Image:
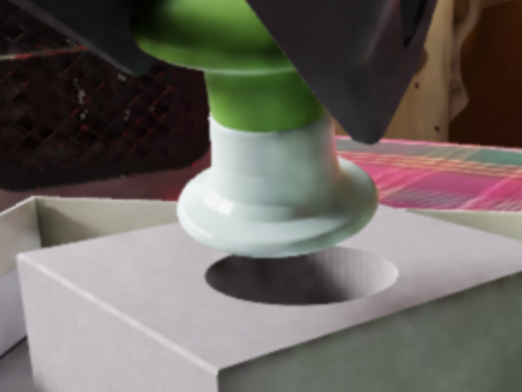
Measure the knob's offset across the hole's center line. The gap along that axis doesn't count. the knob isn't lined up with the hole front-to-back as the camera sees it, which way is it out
forward, toward the camera
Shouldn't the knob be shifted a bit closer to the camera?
No
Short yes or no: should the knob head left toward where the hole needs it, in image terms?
No
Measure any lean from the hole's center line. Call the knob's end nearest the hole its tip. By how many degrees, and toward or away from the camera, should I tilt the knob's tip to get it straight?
15 degrees, toward the camera.
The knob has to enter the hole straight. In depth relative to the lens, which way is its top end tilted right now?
Toward the lens
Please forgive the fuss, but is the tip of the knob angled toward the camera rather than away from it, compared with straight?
No
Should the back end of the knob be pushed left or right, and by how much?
Right, 3°
